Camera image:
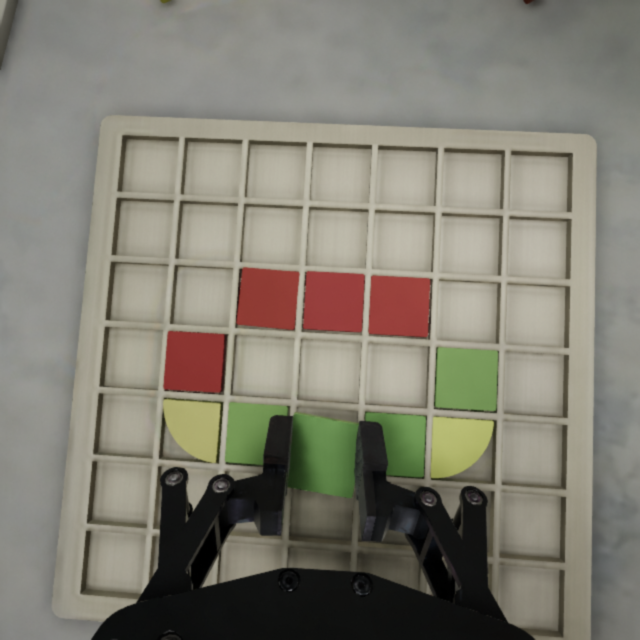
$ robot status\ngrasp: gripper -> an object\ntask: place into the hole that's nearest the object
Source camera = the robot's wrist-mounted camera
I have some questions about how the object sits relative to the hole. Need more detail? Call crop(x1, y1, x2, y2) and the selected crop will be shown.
crop(240, 380, 390, 530)
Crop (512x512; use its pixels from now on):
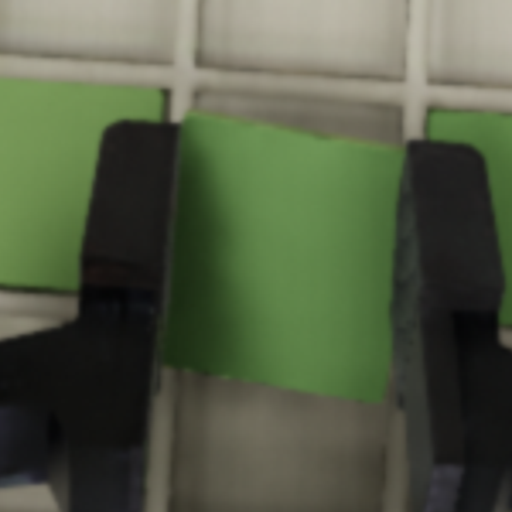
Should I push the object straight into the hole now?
Not yet. Swing the object's back end 4° left, pivoting on its leading end. Twist it 7° counterclockwise, as seen from its back end. Move the object 1 mm right and 2 mm toward the bottom of the picture. Then slide it straight in.
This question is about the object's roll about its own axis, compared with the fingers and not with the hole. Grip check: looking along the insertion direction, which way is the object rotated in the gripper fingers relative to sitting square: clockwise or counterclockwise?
Clockwise
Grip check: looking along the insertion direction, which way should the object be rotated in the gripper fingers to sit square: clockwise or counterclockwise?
Counterclockwise
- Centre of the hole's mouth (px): x=292, y=205
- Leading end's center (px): x=281, y=249
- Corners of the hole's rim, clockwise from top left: x=193, y=90, x=404, y=104, x=393, y=321, x=179, y=305
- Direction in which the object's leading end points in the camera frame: [-0.03, 0.07, 1.00]
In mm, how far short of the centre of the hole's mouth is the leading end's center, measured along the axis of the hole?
Can't tell exactly when looking along the axis: probably 13 to 31 mm. A look from the side would help.
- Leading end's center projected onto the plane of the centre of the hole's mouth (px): x=287, y=192
